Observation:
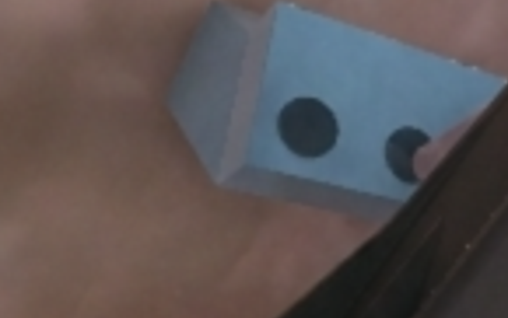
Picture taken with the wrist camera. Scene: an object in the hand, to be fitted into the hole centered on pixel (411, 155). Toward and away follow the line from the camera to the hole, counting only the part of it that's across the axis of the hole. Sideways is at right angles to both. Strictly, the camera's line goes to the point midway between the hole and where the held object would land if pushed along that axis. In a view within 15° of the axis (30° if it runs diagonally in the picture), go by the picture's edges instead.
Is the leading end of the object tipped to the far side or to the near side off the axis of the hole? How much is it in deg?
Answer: Hard to tell from this view: somewhere between 24° to the near side and 6° to the far side. A closer look or another angle would help.
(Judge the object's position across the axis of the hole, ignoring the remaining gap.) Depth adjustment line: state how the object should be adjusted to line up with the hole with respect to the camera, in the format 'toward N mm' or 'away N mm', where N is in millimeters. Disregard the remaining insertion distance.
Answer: away 7.2 mm
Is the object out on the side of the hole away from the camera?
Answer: No
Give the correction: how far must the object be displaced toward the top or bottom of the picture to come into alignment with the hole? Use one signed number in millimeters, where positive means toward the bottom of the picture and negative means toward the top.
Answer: -3.1 mm
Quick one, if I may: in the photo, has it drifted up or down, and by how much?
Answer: Down, 3.1 mm
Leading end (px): (421, 169)
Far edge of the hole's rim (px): (434, 144)
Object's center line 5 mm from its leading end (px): (436, 160)
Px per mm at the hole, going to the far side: 4.5
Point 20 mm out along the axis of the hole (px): (465, 128)
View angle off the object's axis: 36°
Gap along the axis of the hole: 12.9 mm
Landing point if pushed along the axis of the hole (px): (388, 184)
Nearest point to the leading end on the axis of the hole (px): (444, 138)
